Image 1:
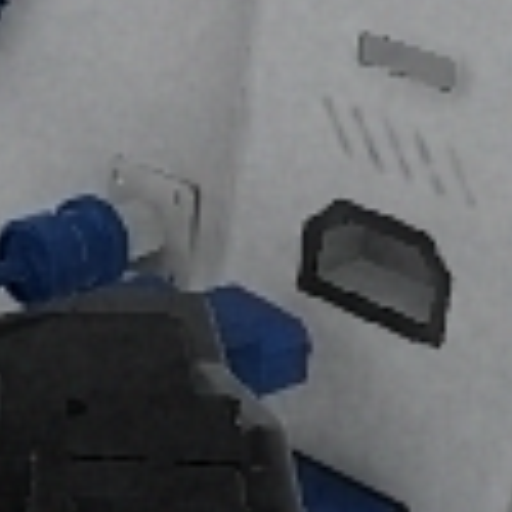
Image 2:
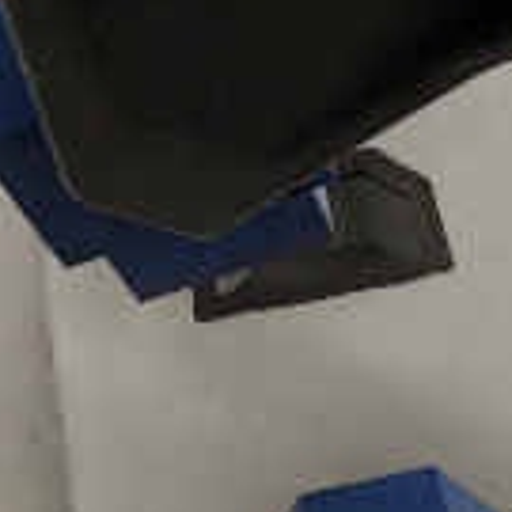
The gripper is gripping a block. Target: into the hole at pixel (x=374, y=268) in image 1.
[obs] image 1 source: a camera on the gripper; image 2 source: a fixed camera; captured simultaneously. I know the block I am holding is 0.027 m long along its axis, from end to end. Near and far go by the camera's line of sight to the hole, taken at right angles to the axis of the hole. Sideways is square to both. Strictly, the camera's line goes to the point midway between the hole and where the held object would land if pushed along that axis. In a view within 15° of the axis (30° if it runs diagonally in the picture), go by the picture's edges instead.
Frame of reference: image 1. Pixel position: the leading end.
x=264, y=328
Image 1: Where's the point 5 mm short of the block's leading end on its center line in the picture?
x=234, y=337
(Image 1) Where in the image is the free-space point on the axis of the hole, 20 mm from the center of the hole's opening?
x=280, y=310
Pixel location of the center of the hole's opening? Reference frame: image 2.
x=311, y=227
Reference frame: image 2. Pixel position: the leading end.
x=229, y=230
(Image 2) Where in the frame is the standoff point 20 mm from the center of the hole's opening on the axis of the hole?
x=291, y=85
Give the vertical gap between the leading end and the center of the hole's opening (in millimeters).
12.9 mm
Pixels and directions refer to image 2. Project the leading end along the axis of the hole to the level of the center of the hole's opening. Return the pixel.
x=249, y=313
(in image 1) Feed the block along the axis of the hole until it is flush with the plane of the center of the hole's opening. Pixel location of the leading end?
x=324, y=301
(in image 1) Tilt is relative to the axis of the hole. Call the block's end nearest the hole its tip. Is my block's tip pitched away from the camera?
No.
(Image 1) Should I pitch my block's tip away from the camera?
Yes.
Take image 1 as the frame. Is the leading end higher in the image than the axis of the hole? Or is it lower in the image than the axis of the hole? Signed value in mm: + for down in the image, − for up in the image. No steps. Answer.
1.3
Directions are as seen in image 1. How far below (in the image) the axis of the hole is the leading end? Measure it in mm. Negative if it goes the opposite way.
1.3
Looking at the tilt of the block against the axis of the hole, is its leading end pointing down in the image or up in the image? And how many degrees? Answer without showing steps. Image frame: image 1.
Down, 6 degrees
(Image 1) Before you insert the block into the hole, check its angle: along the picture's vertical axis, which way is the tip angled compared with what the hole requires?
Down
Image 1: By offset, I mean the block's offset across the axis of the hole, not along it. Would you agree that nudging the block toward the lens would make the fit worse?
No
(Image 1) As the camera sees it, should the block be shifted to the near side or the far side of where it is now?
the near side
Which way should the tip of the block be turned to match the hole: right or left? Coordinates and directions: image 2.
Left
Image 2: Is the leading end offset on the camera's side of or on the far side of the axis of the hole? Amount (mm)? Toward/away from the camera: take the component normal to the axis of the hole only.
Camera's side, 7.3 mm
